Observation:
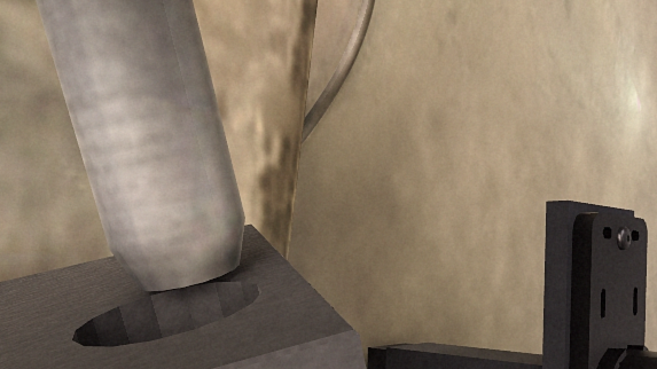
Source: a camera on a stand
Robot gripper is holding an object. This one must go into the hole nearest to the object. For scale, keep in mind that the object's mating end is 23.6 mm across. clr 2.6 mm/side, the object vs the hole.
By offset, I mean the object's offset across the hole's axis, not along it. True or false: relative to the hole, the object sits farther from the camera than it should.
True
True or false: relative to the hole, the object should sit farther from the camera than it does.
False
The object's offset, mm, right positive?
4.7 mm
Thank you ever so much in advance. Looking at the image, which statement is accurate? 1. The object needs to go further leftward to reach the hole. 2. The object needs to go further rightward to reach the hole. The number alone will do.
1
